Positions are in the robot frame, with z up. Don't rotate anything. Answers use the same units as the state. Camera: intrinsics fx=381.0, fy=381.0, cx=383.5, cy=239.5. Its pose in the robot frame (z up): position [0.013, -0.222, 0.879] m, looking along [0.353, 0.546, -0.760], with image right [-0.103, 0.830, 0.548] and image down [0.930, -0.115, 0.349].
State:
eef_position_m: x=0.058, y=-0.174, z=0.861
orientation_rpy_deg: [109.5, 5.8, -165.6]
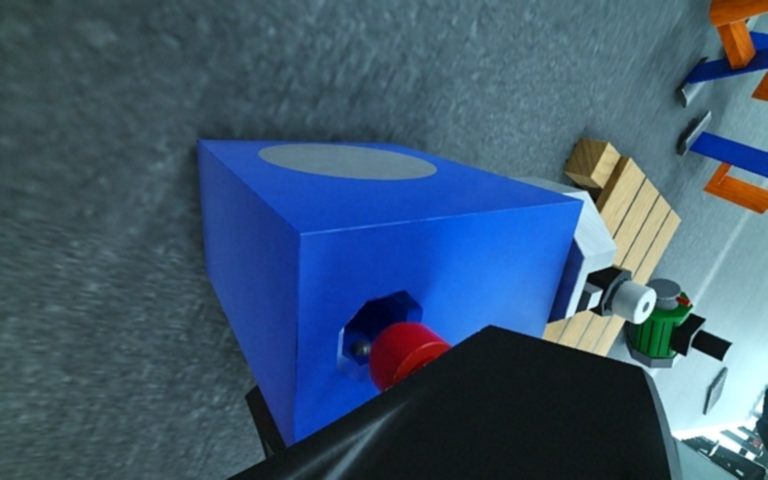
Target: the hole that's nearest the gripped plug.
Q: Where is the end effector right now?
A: x=0.058, y=-0.174, z=0.861

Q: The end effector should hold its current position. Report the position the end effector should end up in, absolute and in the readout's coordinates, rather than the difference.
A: x=0.058, y=-0.174, z=0.861
